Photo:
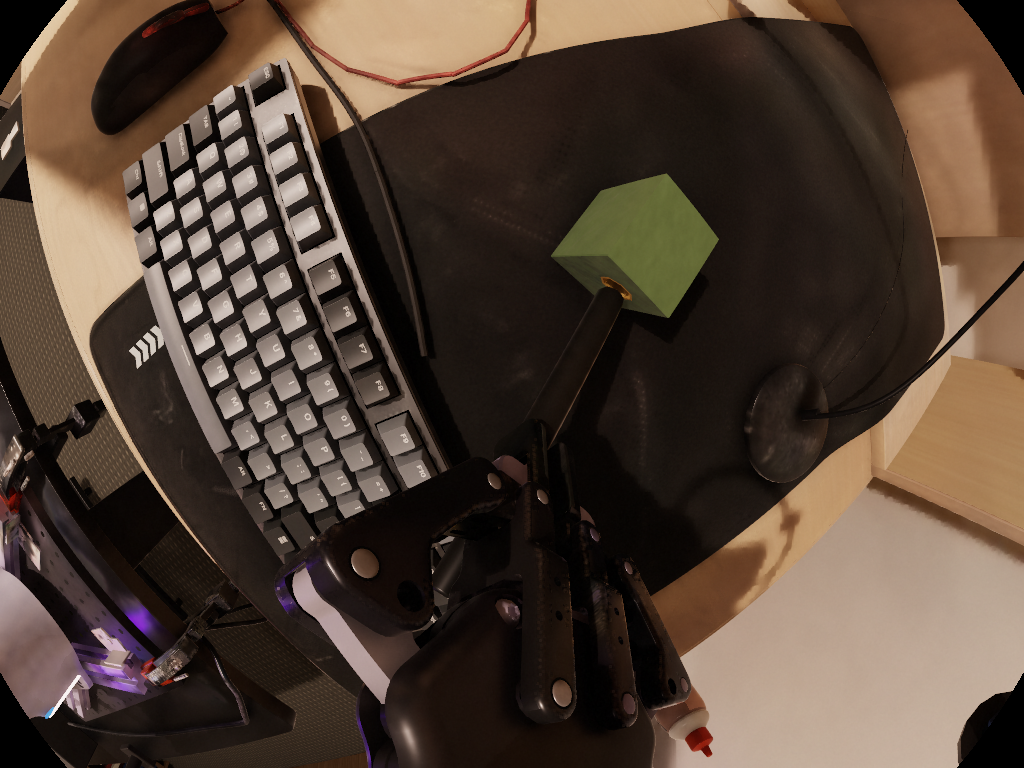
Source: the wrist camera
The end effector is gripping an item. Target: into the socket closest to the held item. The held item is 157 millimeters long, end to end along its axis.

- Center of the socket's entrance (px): (616,288)
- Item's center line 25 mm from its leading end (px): (593,330)
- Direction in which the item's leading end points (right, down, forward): [0.48, -0.78, 0.39]
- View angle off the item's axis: 49°
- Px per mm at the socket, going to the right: 2.0
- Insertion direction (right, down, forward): [0.59, -0.81, -0.05]
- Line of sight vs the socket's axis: 73°
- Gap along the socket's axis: 3.7 mm
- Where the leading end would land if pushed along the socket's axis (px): (615,290)
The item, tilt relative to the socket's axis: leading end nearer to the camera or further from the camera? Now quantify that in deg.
26° further
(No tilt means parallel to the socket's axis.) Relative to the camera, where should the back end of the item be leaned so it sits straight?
Away from the camera
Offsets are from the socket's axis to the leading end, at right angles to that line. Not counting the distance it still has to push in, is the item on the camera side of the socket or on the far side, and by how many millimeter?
On the far side, 3.1 mm.
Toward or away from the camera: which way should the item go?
Toward the camera
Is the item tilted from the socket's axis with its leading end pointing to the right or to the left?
Left
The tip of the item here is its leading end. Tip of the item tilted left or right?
Left
